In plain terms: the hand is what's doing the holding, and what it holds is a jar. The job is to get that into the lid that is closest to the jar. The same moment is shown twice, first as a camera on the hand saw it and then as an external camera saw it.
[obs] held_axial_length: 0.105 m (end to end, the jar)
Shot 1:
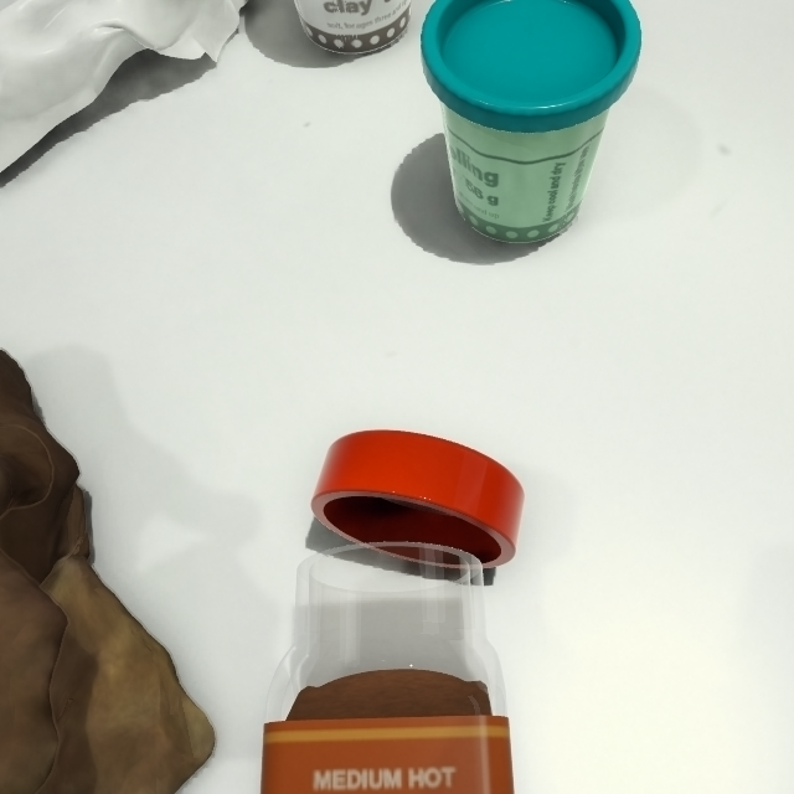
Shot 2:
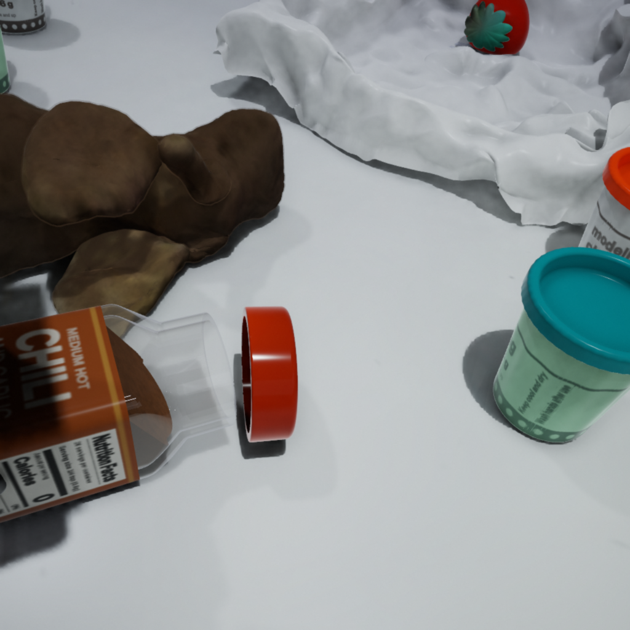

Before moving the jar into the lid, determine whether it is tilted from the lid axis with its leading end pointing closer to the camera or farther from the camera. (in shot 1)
farther

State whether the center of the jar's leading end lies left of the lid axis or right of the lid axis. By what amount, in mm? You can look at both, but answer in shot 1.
left, 2.5 mm

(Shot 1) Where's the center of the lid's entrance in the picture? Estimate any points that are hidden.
(411, 532)

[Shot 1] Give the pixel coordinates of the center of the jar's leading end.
(389, 569)

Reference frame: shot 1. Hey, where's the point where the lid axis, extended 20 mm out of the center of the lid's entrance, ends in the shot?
(387, 626)

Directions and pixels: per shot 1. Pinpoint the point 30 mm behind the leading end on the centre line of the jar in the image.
(391, 725)

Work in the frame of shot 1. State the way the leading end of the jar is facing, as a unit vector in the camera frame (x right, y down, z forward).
[-0.02, -0.89, 0.46]

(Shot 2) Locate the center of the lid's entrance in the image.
(246, 373)

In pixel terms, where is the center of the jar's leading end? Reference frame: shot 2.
(218, 368)

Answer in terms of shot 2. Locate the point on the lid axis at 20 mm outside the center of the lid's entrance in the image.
(183, 377)

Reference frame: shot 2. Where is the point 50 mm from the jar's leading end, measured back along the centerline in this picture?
(54, 410)

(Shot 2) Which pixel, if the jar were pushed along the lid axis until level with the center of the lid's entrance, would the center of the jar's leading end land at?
(246, 367)

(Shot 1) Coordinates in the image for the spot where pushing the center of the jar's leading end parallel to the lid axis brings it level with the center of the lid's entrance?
(399, 528)

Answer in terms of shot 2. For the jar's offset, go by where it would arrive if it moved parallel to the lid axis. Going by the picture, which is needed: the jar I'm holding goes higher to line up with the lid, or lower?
lower

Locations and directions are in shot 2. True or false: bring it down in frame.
True
